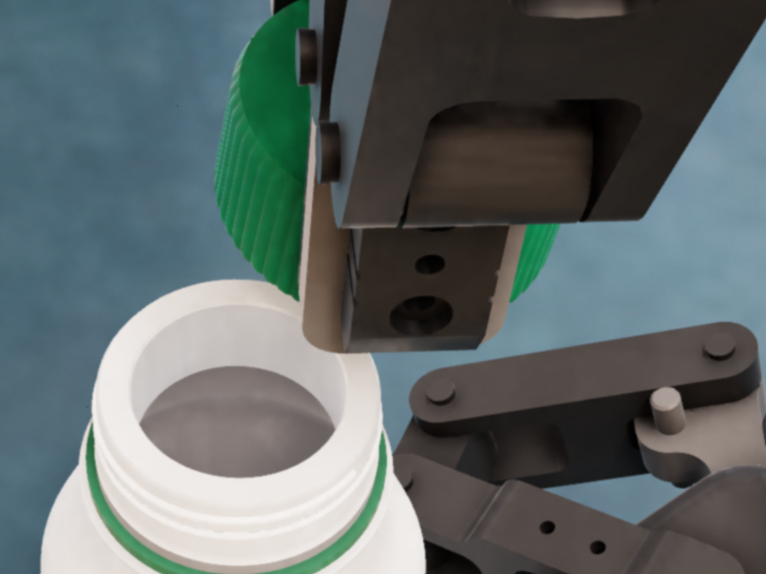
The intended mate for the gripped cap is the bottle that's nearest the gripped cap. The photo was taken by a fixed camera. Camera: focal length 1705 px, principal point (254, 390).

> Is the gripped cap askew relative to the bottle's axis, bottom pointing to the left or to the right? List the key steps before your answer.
Bottom at (384, 198)
10 mm back along its center line: (401, 140)
If it were straight, that would be at (391, 140)
The difference has a component of 9.7 px to the right
At about 8.55 px/mm, that's 9.7 / 8.55 = 1.1 mm
Its top leans asin(1.1 / 10) = 6° that way, so its bottom points to the left
Answer: Left

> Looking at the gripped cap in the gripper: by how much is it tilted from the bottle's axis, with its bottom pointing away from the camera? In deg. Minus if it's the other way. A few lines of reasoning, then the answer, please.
If it were straight, the gripped cap would be seen about 43° from end-on
It's seen about 45° from end-on
Its top leans 45 - 43 = 2° further from the camera, so its bottom points nearer to the camera
Answer: -2

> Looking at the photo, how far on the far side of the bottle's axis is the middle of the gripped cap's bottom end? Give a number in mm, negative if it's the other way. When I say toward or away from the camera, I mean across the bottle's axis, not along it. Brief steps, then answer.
Bottom at (384, 198), bottle at (238, 385)
Gap along the axis ≈ 10.8 mm
Pushed straight on, it lands at (376, 256)
Its miss has a component of 139.5 px further from the camera
Scale that way ≈ 6.32 px/mm
Offset = 139.5 / 6.32 = 22.1 mm
Answer: 22.1
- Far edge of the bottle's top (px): (250, 275)
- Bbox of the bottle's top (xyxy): [94, 276, 382, 506]
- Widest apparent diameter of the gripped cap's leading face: 345 px
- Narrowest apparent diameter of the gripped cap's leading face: 244 px
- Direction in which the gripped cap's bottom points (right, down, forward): [-0.14, 0.60, 0.79]
